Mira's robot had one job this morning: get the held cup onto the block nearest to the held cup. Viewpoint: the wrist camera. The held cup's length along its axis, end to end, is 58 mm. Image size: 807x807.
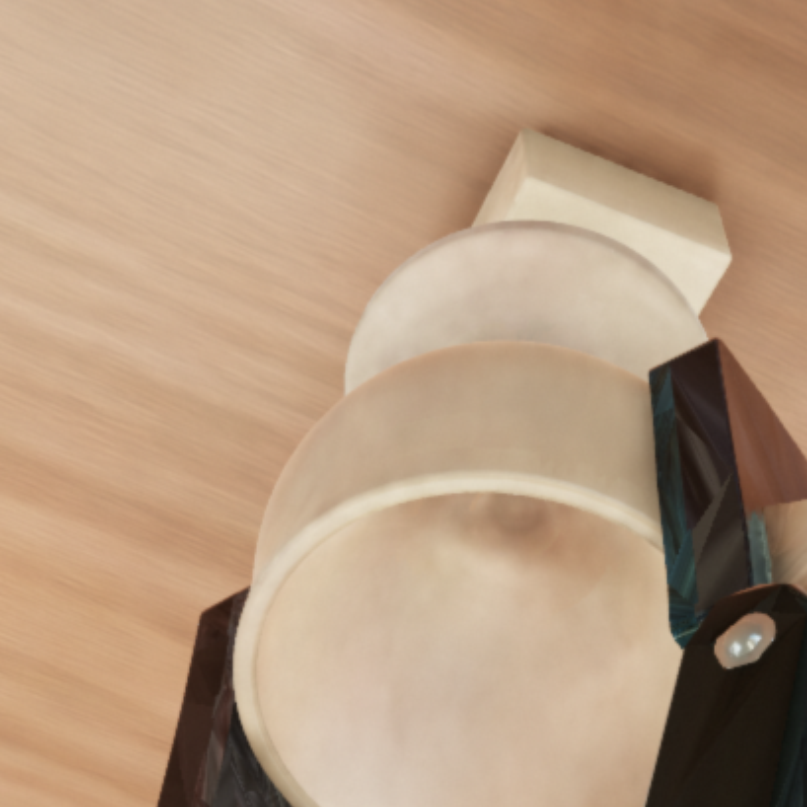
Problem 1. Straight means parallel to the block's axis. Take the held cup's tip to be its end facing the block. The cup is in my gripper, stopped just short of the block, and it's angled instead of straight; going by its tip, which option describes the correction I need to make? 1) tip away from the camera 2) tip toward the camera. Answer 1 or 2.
2
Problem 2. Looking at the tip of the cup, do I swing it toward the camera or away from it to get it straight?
Toward
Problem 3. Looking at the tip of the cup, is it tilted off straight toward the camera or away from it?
Away
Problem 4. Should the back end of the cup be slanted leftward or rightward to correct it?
It should be slanted rightward.
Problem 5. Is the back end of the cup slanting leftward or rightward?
It slants leftward.
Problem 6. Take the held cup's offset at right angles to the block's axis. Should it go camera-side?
No.
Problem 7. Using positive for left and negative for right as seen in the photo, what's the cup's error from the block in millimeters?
+7 mm
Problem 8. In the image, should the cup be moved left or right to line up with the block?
Right
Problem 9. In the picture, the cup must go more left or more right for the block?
More right
